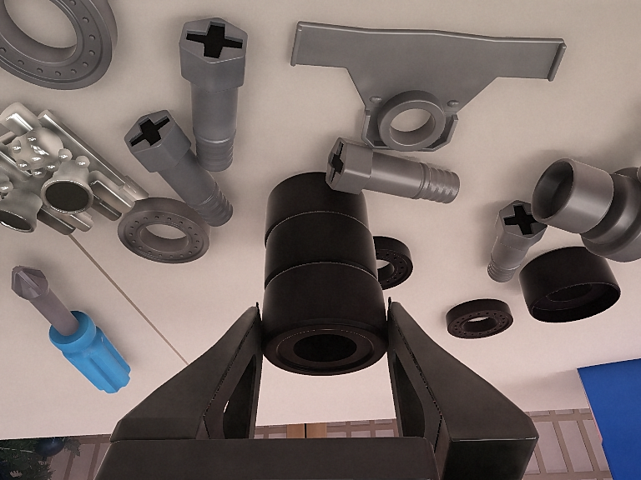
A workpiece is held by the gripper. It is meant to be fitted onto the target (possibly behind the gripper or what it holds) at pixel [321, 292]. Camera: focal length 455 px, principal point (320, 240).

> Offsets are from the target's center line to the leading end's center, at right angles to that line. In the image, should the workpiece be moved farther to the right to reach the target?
No
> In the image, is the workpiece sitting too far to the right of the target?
Yes
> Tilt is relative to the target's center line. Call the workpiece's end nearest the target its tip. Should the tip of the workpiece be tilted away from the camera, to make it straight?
No
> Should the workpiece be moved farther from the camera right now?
Yes
